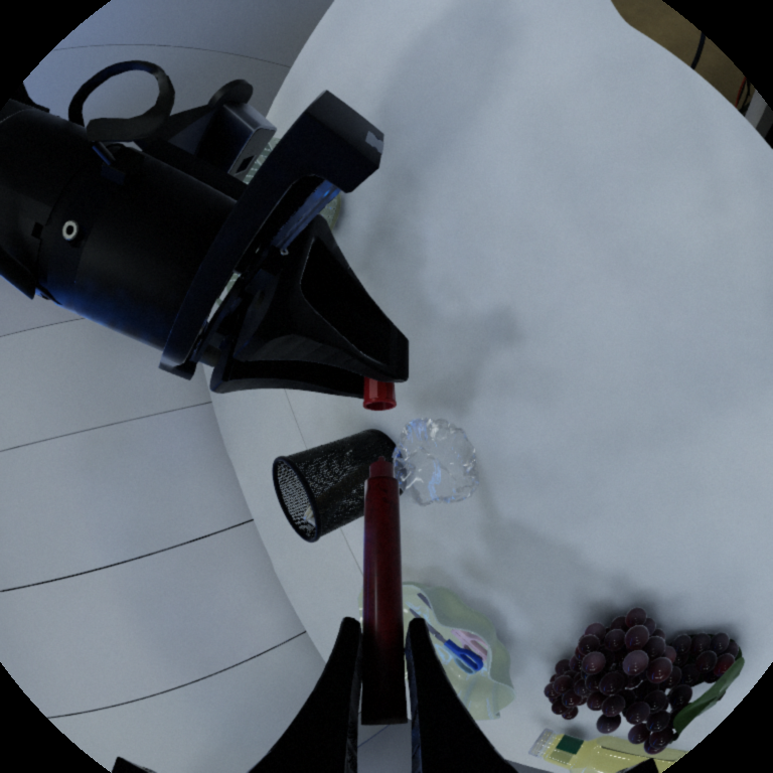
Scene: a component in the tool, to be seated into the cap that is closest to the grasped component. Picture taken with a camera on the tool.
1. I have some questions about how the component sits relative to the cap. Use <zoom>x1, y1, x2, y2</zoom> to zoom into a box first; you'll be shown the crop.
<zoom>330, 390, 490, 550</zoom>
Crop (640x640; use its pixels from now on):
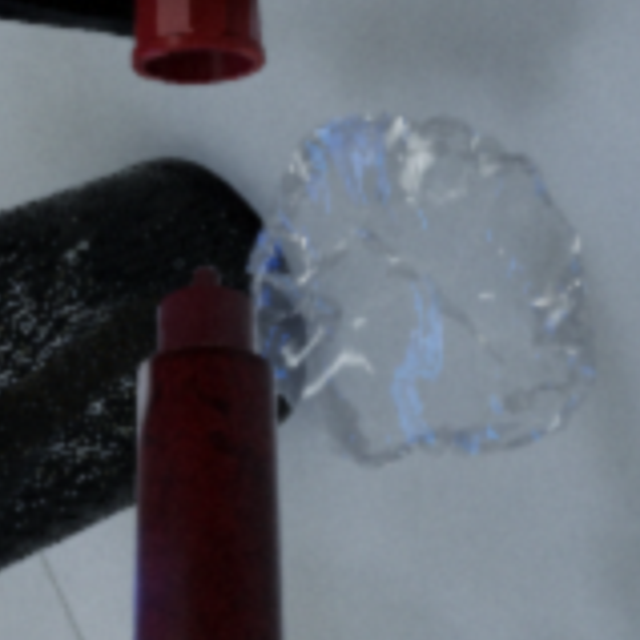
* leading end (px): (206, 267)
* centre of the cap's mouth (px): (198, 66)
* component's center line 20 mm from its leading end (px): (207, 432)
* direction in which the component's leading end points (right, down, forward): [-0.01, -0.74, 0.68]
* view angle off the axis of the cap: 73 deg
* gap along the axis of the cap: 20 mm
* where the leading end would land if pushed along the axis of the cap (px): (200, 90)

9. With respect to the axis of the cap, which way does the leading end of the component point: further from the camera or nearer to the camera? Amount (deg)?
22 deg further

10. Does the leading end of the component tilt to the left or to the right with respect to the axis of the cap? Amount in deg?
1 deg right

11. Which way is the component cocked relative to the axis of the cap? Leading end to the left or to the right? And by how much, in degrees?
1 deg right

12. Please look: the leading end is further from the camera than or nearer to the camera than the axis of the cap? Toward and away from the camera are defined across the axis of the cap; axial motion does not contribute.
further
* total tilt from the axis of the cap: 22 deg
